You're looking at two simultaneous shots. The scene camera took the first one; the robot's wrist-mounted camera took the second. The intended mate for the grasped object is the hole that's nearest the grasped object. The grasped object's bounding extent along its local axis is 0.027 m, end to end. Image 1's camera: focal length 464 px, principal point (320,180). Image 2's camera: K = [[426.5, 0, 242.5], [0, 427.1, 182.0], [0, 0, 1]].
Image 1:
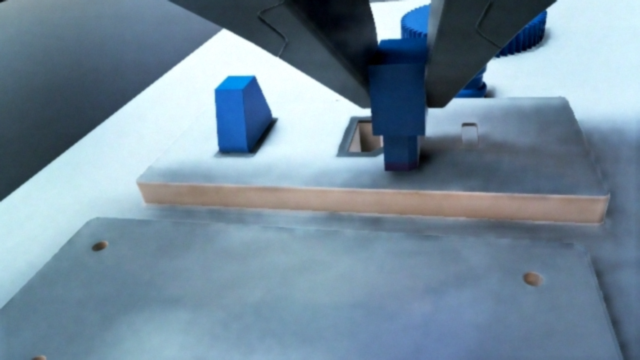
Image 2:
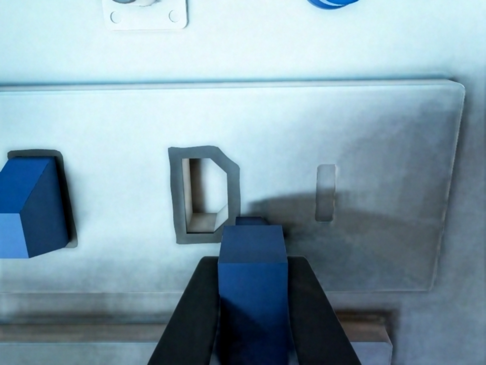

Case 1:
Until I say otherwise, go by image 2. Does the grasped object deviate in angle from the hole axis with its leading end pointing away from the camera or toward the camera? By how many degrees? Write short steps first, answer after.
If it were straight, the grasped object would be seen about 30° from end-on
It's seen about 26° from end-on
Its rear end leans 30 - 26 = 4° toward the camera, so its leading end points away from the camera
Final answer: 4 degrees away

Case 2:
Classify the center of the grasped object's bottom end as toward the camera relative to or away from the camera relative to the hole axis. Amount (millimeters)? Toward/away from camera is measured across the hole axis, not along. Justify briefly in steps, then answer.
Image 2: leading end at (253,249), hole at (205,197)
Image 1: leading end at (403,155), hole at (370,135)
Let g be the gap along the axis, d the offset away from image 2's camera, and s the offset to the right in image 2
s ≈ 12.1 mm
In image 2 it looks 9.1 mm out along the axis: 0.4 g + 0.91 d - 0.14 s = 9.1
In image 1 it looks -5.8 mm out along the axis: 0.88 g - 0.46 d - 0.14 s = -5.8
Solving: g = 1.2 mm, d = 11.3 mm
Final answer: 11.3 mm away
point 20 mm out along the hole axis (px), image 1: (364,67)
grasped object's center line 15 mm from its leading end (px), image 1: (402,99)
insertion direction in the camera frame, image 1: [0.13, 0.82, 0.55]
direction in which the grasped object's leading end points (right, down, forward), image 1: [0.12, 0.86, 0.50]
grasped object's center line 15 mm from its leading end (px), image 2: (253,282)
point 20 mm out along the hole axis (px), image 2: (194,239)
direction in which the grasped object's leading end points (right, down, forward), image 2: [0.02, -0.29, 0.96]
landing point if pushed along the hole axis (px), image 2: (253,246)
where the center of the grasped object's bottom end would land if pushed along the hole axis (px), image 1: (404,159)

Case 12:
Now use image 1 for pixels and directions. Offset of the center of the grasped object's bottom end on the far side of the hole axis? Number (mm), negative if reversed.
-14.2

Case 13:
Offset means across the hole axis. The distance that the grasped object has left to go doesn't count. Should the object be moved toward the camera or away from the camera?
away from the camera
